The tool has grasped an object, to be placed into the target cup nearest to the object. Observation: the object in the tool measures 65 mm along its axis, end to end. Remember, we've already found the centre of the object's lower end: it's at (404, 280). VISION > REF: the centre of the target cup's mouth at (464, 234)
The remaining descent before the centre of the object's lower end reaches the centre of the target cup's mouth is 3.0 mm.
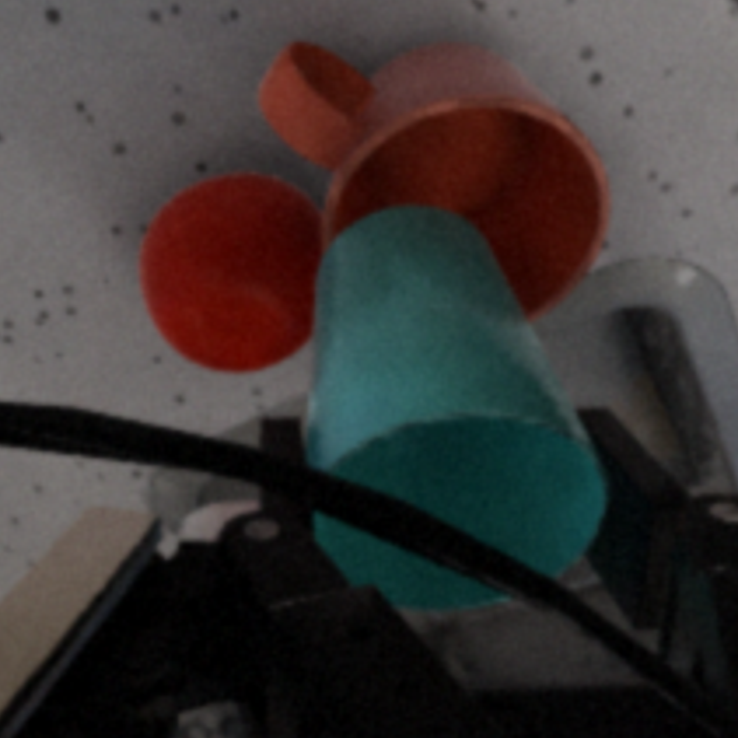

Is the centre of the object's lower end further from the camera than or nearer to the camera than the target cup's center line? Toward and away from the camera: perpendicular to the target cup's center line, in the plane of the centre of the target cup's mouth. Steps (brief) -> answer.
Leading end at (404, 280), target cup at (464, 234)
Gap along the axis ≈ 3.0 mm
Pushed straight in, it lands at (403, 272)
Its miss has a component of 22.7 px further from the camera
Scale that way ≈ 4.01 px/mm
Offset = 22.7 / 4.01 = 5.7 mm
=> Further
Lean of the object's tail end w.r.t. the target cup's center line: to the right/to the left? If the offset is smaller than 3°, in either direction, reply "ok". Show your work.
Leading end at (404, 280)
50 mm back along its center line: (439, 454)
If it were straight, that would be at (432, 454)
The difference has a component of 6.7 px to the right
At about 5.94 px/mm, that's 6.7 / 5.94 = 1.1 mm
Its tail end leans asin(1.1 / 50) = 1° that way, so its leading end points to the left
=> ok
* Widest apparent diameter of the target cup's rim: 273 px
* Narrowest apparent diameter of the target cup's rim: 221 px
